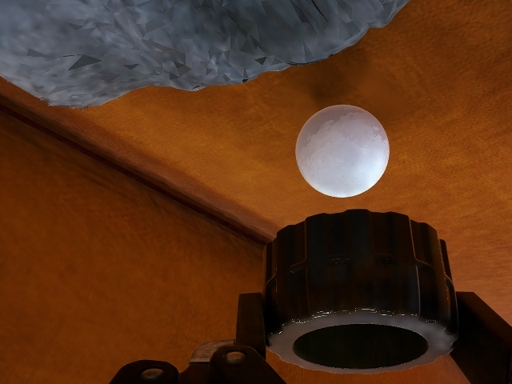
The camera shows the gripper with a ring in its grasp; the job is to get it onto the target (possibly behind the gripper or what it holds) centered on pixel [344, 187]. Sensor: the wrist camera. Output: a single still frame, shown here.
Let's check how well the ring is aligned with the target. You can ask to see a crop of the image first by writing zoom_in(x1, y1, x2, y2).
zoom_in(210, 134, 460, 384)
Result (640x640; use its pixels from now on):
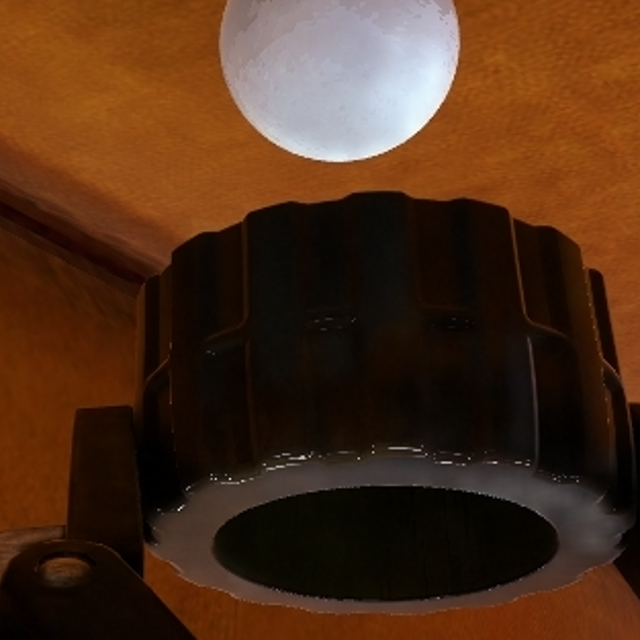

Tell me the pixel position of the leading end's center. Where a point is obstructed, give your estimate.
[363, 315]

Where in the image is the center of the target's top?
[345, 137]

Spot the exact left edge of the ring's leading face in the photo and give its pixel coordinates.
[138, 327]

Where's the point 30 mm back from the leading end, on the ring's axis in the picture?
[380, 536]

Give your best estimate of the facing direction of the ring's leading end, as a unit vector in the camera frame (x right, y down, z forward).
[0.05, -0.81, 0.59]

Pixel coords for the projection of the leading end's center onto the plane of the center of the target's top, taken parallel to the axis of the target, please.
[347, 126]

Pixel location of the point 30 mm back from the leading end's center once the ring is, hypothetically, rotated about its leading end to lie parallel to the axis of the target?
[383, 536]

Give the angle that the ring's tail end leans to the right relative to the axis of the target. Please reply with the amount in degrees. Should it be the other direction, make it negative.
-0.5

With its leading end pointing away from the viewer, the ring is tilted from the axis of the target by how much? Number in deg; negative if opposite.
0.5

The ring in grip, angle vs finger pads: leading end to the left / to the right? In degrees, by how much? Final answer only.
Right, 3.5 degrees

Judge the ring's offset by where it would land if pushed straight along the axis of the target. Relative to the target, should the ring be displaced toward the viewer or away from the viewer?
Away from the viewer

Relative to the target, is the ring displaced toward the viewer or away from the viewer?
Toward the viewer
